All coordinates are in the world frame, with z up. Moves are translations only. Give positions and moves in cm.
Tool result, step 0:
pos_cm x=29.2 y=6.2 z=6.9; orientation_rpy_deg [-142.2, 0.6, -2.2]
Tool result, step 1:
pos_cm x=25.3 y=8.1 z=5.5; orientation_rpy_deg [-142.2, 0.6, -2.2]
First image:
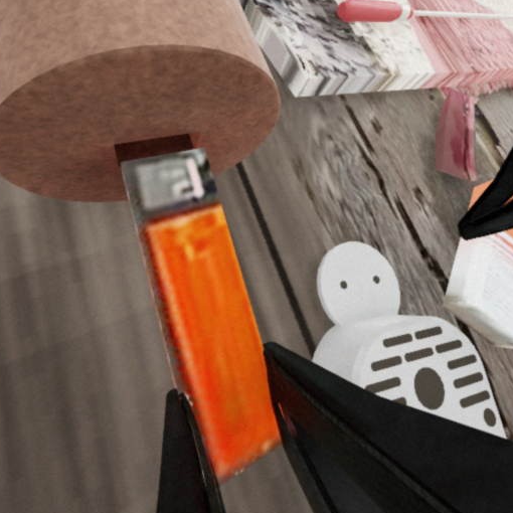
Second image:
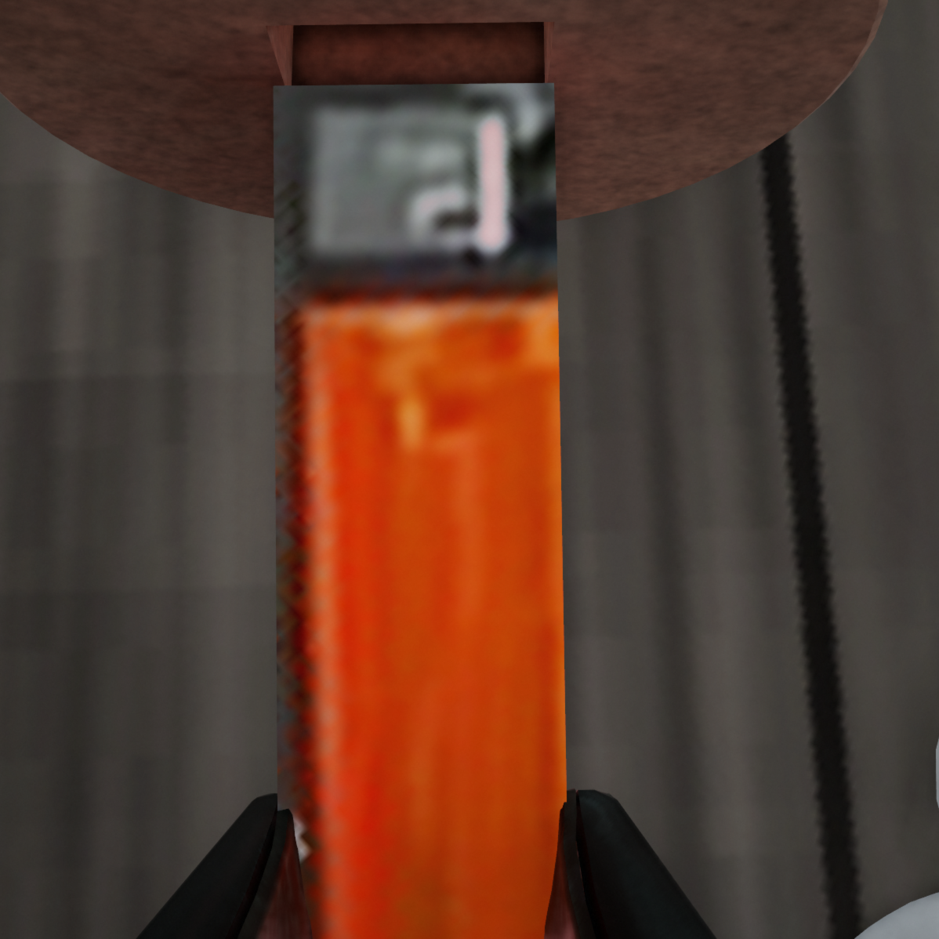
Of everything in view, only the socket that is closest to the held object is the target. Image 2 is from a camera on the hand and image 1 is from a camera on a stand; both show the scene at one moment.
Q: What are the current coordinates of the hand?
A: x=25.3 y=8.1 z=5.5
